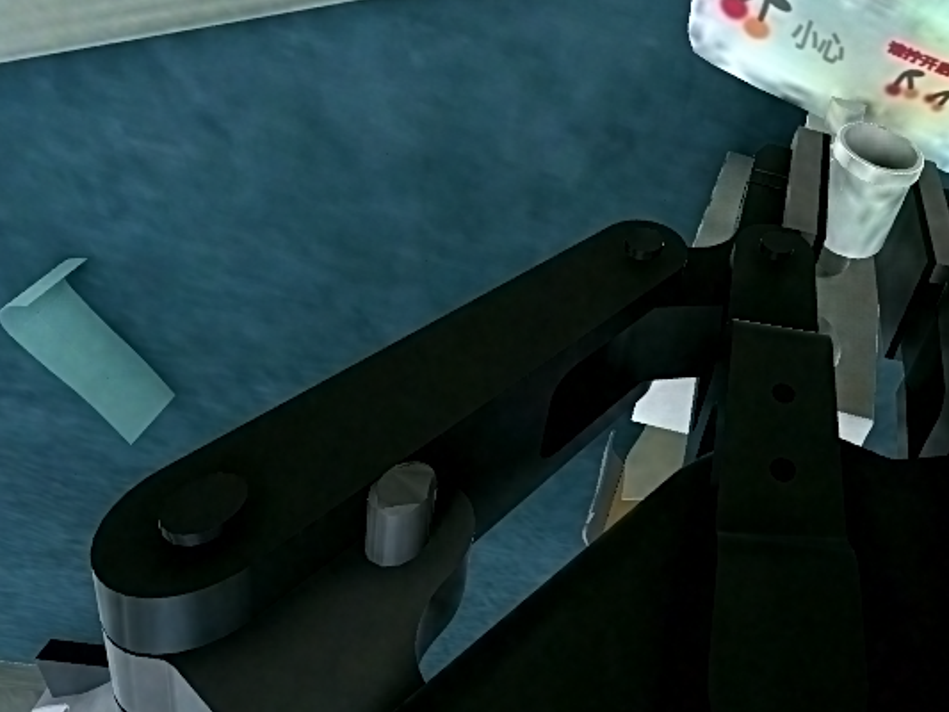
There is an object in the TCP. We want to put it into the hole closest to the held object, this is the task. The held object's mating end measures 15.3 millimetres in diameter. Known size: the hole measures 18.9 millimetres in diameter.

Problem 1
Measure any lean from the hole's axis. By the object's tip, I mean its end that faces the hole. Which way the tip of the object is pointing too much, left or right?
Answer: It points too much to the right.

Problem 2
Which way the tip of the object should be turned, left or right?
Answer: It should be turned to the left.

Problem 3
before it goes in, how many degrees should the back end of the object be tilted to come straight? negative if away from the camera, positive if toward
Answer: +5°

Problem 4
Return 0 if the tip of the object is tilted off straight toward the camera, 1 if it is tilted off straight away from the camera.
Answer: 0
